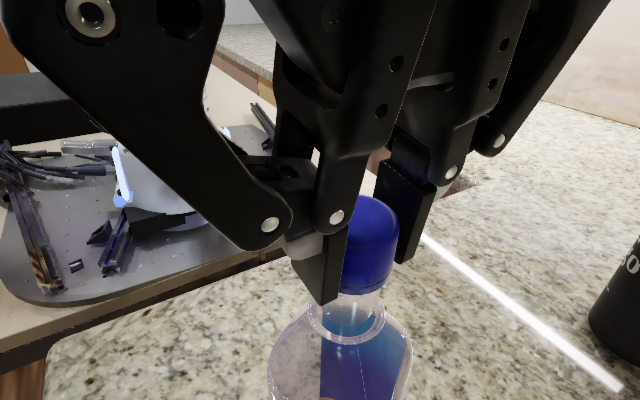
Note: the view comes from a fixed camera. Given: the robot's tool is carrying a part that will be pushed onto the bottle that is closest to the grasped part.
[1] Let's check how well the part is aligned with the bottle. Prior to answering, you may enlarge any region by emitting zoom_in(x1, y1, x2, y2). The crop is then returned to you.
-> zoom_in(280, 190, 440, 350)
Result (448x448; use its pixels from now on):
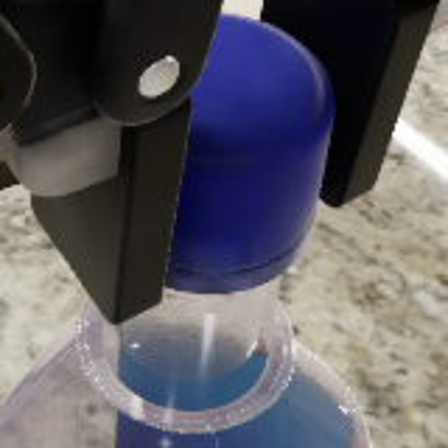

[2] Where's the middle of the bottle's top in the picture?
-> x=193, y=243

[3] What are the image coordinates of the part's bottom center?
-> x=200, y=204

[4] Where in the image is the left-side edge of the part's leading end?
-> x=90, y=190

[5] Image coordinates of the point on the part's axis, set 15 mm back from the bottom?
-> x=209, y=123

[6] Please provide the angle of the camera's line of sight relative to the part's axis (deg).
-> 43

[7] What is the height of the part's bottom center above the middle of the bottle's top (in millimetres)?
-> 7

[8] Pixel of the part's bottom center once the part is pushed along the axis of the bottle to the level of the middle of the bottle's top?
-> x=196, y=242

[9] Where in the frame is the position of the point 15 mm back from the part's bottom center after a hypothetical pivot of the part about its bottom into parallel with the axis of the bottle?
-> x=208, y=117

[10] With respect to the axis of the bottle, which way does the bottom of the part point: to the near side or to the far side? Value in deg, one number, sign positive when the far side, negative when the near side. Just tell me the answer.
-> 5

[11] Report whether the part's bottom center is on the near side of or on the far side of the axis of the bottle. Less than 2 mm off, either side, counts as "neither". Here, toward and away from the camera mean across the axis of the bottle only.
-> neither
